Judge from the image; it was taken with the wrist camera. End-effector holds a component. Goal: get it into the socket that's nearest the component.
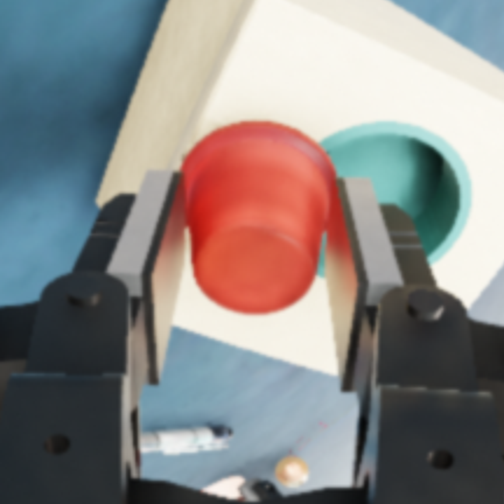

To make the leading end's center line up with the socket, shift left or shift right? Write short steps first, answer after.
Leading end at (257, 192), socket at (376, 210)
Gap along the axis ≈ 1.8 mm
Pushed straight in, it lands at (257, 187)
Its miss has a component of 114.8 px left
Scale that way ≈ 4.71 px/mm
Offset = 114.8 / 4.71 = 24.4 mm
Answer: Right

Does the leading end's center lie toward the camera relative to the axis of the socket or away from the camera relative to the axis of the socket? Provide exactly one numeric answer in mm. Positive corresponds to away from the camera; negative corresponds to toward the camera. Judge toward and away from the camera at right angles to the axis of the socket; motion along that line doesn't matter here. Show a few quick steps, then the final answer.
Leading end at (257, 192), socket at (376, 210)
Gap along the axis ≈ 1.8 mm
Pushed straight in, it lands at (257, 187)
Its miss has a component of 40.9 px toward the camera
Scale that way ≈ 3.93 px/mm
Offset = 40.9 / 3.93 = 10.4 mm
Answer: -10.4

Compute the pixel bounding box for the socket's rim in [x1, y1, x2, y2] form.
[290, 133, 460, 277]

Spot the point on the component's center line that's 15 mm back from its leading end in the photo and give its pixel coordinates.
(255, 235)

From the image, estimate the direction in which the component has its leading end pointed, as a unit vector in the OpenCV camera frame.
[0.03, -0.42, 0.91]
